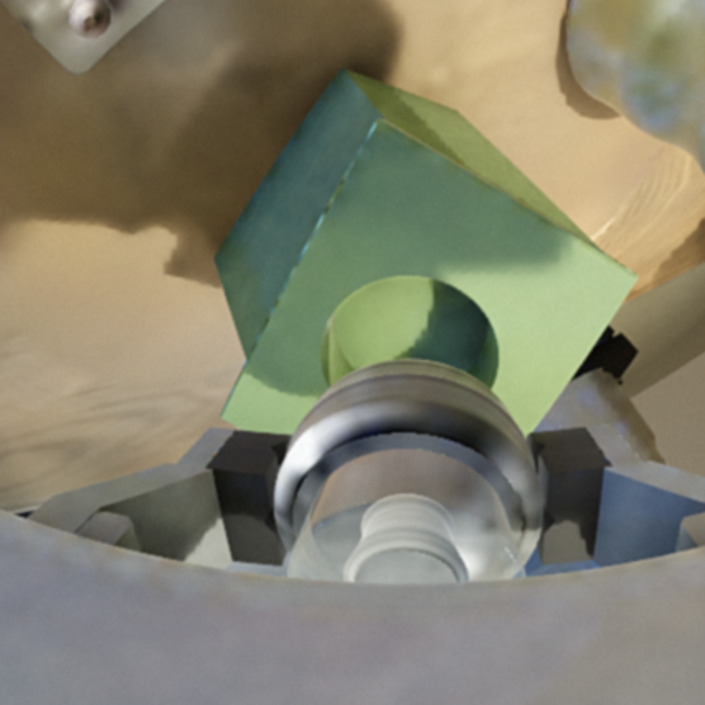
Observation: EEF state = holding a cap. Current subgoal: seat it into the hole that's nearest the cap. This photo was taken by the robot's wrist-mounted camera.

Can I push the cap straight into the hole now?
No. Tilt the cap's tail end 7° away from the camera, pivoting on its leading end. Move the cap 1 mm left and 5 mm toward the camera. Then push it straight in.
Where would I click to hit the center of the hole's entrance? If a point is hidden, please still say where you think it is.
[409, 361]
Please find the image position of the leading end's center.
[410, 459]
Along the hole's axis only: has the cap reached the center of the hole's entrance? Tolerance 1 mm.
No
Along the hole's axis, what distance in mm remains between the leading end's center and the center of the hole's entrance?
33 mm
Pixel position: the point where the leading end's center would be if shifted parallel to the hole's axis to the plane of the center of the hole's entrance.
[412, 379]
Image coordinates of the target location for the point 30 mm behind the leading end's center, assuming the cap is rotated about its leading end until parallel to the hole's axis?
[408, 582]
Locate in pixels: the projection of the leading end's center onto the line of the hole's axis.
[406, 438]
